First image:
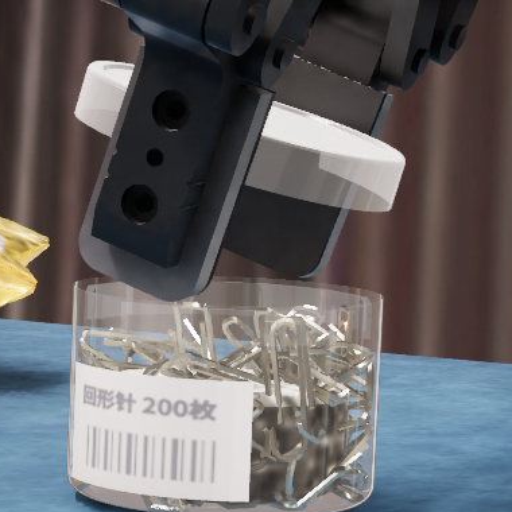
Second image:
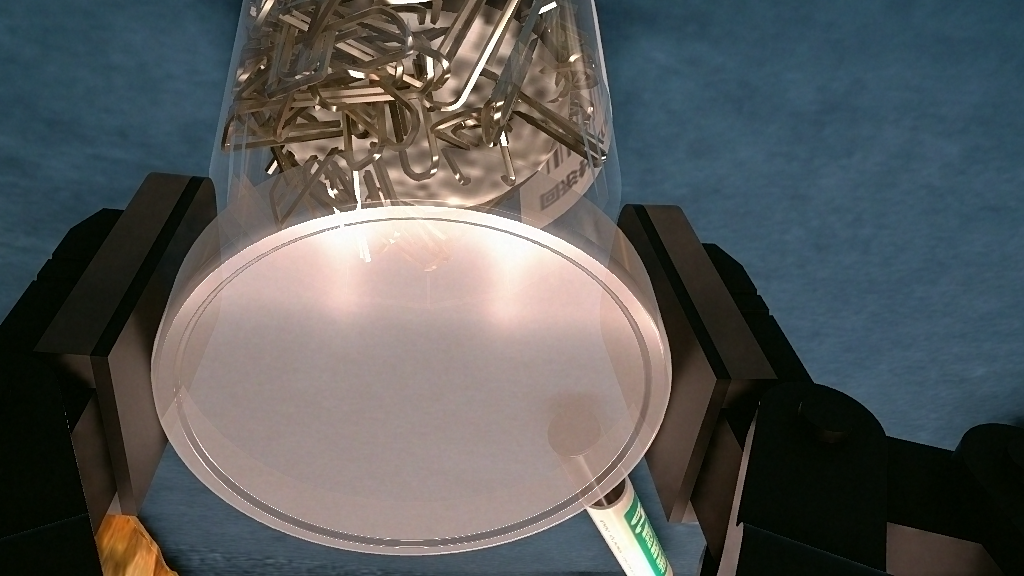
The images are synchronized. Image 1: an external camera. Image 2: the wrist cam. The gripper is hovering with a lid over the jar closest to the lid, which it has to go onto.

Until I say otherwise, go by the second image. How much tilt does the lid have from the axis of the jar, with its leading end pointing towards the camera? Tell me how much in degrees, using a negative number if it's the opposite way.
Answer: -14.9

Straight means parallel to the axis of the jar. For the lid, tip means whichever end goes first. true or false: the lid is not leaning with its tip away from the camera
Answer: false
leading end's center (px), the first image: (233, 159)
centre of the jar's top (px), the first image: (228, 295)
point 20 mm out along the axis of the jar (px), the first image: (233, 180)
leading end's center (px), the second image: (419, 354)
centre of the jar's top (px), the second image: (420, 202)
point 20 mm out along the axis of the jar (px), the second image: (418, 327)
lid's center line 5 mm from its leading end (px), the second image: (418, 384)
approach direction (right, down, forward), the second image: [-0.05, -0.82, 0.58]
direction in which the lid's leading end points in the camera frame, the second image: [-0.07, -0.64, 0.77]
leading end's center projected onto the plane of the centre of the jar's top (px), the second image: (421, 203)
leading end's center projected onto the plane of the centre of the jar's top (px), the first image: (227, 295)

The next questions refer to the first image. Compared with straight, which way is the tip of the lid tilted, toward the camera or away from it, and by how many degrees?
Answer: Away from the camera, 4.4°

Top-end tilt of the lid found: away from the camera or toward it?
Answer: The top end is tilted 4.4° toward the camera.
